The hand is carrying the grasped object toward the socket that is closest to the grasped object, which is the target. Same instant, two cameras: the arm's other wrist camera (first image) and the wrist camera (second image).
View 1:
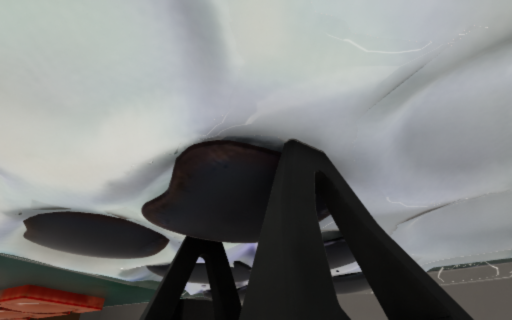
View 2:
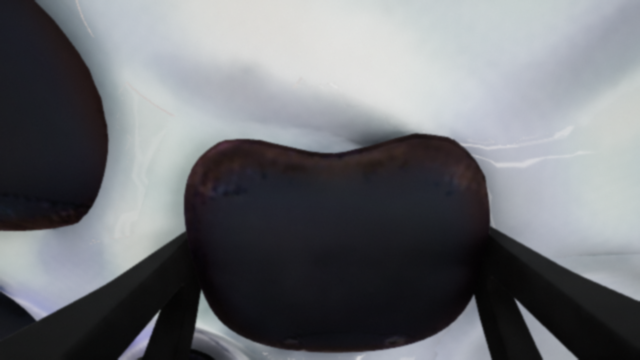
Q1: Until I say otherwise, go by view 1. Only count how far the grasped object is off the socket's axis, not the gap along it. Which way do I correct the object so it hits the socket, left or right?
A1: right
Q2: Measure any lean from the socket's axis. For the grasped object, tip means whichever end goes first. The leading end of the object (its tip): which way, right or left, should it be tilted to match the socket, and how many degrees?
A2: Right, 2°
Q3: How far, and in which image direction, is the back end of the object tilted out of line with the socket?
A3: 2° to the right
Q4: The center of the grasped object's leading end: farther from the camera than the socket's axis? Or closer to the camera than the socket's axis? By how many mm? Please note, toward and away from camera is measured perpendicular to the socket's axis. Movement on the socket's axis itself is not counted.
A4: 8.9 mm closer
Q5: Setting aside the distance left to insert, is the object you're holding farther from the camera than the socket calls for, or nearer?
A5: Nearer
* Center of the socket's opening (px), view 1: [249, 203]
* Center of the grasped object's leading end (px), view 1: [241, 202]
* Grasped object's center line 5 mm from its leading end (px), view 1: [241, 213]
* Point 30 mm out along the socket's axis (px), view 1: [250, 271]
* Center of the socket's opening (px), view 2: [315, 264]
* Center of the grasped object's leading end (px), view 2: [333, 253]
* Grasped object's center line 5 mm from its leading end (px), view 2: [333, 266]
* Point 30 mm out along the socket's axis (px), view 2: [308, 357]
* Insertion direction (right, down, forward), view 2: [0.04, -0.54, 0.84]
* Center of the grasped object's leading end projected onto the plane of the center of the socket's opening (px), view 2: [334, 243]
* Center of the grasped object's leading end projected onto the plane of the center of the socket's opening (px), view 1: [241, 194]
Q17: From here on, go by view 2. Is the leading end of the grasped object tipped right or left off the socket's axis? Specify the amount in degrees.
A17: 1 degree left
